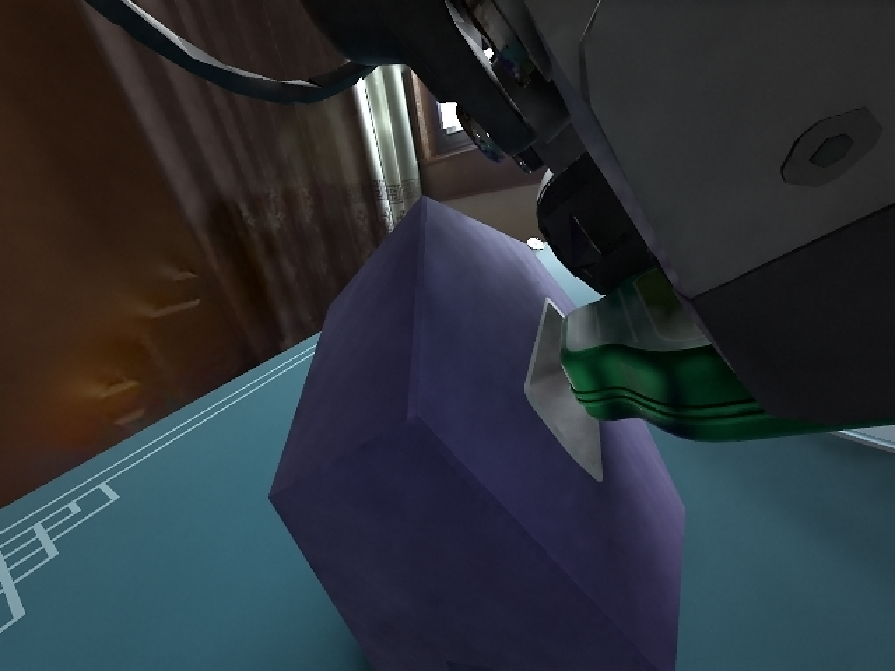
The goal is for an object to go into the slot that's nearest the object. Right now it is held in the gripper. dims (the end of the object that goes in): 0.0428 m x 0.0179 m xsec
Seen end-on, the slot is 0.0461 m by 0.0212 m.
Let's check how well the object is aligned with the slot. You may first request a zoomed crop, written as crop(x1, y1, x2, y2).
crop(460, 220, 790, 550)
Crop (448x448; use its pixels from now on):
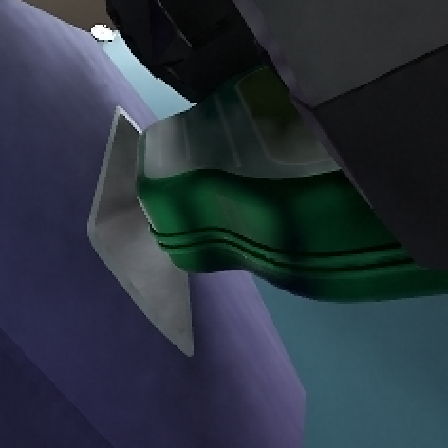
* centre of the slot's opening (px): [146, 200]
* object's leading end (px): [148, 198]
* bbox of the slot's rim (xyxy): [91, 108, 189, 350]
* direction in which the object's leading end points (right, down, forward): [-0.79, 0.32, 0.52]
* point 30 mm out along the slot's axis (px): [342, 105]
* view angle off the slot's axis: 71°
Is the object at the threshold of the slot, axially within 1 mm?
yes
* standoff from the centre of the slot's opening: 0.7 mm
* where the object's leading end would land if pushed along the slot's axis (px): [144, 200]
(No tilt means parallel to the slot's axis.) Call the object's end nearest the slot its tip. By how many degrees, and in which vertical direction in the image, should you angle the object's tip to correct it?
11° down
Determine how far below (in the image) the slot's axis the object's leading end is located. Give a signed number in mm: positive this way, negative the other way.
-0.2
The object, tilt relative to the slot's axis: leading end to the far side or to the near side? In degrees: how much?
near side, 6°
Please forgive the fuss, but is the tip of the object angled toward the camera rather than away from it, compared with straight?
Yes
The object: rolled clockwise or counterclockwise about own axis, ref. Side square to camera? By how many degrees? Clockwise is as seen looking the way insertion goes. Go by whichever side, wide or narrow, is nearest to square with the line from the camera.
counterclockwise, 32°
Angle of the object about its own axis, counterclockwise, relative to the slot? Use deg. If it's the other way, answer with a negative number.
2
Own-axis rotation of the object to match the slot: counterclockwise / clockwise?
clockwise
